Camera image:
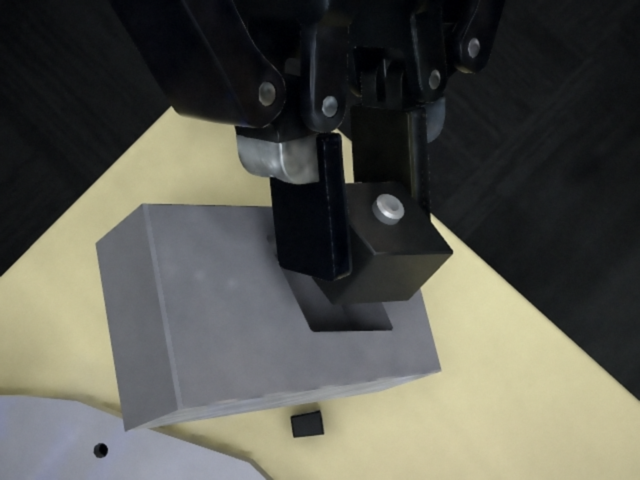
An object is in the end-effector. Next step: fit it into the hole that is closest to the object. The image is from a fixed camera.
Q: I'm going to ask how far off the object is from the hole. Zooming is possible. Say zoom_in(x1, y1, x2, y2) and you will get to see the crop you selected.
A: zoom_in(210, 120, 480, 390)
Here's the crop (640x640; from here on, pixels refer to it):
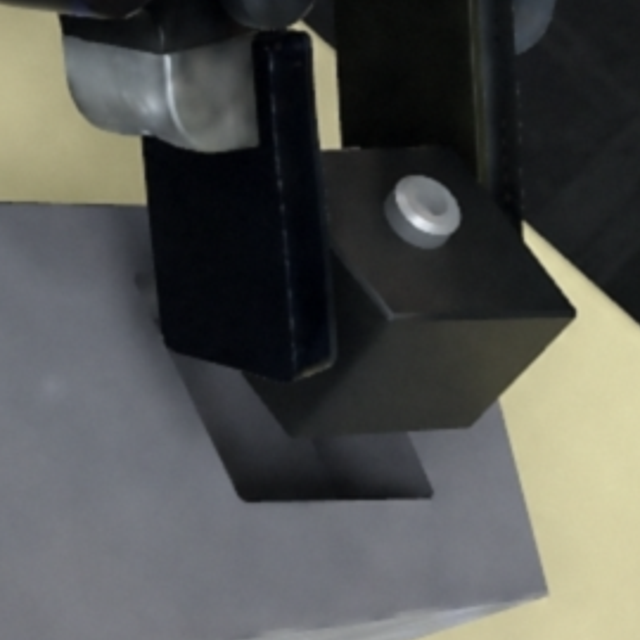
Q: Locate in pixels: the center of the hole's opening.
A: (288, 389)
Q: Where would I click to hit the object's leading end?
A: (321, 356)
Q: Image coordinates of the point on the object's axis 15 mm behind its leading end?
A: (380, 283)
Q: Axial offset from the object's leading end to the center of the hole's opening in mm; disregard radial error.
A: 6.4 mm
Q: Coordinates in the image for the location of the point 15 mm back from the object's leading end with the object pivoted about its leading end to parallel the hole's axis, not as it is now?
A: (403, 313)
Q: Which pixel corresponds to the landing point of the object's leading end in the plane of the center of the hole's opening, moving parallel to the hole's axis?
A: (288, 372)
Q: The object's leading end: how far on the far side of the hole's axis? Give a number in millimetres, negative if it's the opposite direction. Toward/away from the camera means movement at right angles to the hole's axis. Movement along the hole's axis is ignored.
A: 1.2
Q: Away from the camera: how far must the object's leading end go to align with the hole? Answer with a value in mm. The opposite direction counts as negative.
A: -1.2
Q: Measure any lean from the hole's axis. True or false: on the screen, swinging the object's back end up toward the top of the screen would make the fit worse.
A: True
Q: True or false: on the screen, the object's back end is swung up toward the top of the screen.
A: True
